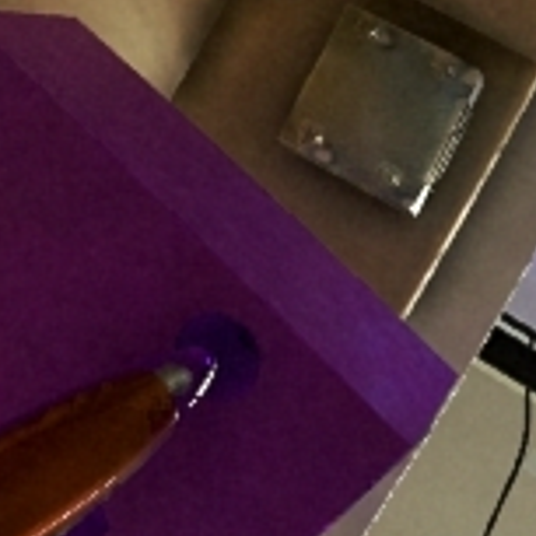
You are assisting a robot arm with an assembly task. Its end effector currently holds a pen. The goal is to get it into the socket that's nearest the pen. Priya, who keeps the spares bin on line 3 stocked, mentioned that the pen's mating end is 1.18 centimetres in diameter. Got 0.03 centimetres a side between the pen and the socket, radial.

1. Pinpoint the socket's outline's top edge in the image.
(216, 312)
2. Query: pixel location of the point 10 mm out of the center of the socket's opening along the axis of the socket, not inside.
(185, 377)
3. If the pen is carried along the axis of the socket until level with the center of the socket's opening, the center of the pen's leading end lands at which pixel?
(211, 357)
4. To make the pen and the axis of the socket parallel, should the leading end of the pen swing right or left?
left
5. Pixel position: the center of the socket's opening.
(216, 357)
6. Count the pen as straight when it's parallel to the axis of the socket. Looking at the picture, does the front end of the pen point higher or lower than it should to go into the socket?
higher
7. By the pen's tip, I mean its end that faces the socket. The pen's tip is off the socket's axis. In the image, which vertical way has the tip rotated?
Up
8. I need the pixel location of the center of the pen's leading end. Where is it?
(205, 361)
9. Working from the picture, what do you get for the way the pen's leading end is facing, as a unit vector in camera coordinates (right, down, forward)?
[0.55, -0.28, 0.78]
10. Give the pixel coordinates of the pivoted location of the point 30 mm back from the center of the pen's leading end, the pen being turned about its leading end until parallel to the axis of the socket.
(96, 430)
